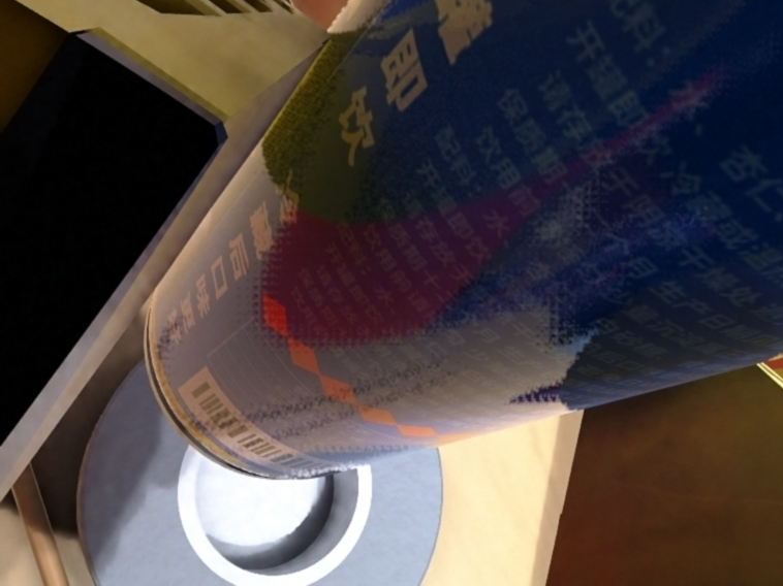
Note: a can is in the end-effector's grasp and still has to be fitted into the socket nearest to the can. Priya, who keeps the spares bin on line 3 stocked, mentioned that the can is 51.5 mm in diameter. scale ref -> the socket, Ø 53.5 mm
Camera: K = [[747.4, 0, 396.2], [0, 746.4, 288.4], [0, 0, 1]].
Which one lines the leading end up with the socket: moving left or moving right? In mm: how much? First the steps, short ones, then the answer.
Leading end at [278, 346], socket at [280, 485]
Gap along the axis ≈ 101.3 mm
Pushed straight in, it lands at [190, 407]
Its miss has a component of 93.9 px left
Scale that way ≈ 3.18 px/mm
Offset = 93.9 / 3.18 = 29.5 mm
So: Right, 29.5 mm
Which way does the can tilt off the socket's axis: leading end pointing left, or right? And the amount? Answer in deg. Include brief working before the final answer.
Leading end at [278, 346]
50 mm back along its center line: [407, 256]
If it were straight, that would be at [378, 276]
The difference has a component of 30.3 px right
At about 6.83 px/mm, that's 30.3 / 6.83 = 4.4 mm
Its back end leans asin(4.4 / 50) = 5° that way, so its leading end points left
So: Left, 5°
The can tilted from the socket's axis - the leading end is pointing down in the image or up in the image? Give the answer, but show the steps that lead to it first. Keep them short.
Leading end at [278, 346]
50 mm back along its center line: [407, 256]
If it were straight, that would be at [378, 276]
The difference has a component of 24.5 px up in the image
At about 7.03 px/mm, that's 24.5 / 7.03 = 3.5 mm
Its back end leans asin(3.5 / 50) = 4° that way, so its leading end points down in the image
So: Down
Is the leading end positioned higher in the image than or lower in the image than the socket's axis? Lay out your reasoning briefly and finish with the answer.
Leading end at [278, 346], socket at [280, 485]
Gap along the axis ≈ 101.3 mm
Pushed straight in, it lands at [190, 407]
Its miss has a component of 75.2 px up in the image
Scale that way ≈ 3.25 px/mm
Offset = 75.2 / 3.25 = 23.1 mm
So: Higher
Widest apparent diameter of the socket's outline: 175 px
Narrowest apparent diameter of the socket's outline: 163 px
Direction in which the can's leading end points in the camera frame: [-0.49, 0.31, 0.82]
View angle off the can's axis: 25°
